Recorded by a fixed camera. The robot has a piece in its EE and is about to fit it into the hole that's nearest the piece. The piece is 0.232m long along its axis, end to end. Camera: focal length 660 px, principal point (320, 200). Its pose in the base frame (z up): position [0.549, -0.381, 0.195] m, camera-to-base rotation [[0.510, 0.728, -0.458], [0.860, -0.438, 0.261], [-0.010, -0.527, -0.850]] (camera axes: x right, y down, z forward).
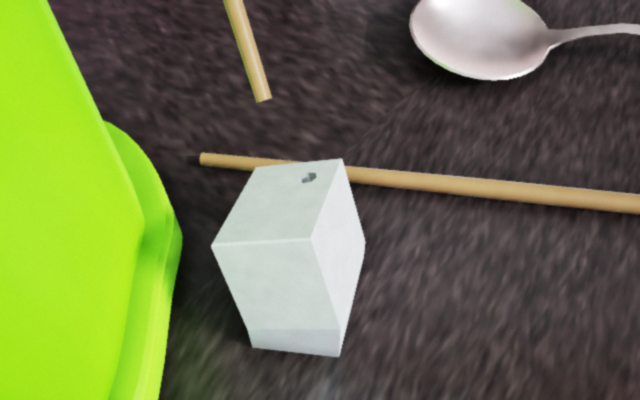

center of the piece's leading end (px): (264, 100)
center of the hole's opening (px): (307, 177)
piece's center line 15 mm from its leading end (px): (247, 46)
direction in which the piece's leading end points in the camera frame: [0.29, 0.95, 0.14]
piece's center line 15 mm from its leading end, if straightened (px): (247, 48)
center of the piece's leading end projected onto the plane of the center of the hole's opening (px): (289, 174)
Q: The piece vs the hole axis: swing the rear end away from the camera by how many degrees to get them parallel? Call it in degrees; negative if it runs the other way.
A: -24
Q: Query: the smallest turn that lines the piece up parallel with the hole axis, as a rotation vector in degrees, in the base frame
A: [6, 23, 4]
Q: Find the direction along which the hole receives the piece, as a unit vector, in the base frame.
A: [0.48, 0.00, -0.88]
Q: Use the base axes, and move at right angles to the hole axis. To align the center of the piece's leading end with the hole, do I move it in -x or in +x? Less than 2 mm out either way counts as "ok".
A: +x
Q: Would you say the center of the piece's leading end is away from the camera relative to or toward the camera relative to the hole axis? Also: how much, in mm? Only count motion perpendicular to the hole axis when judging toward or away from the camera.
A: away, 5 mm
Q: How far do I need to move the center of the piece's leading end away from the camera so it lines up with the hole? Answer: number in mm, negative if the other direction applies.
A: -5
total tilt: 24°
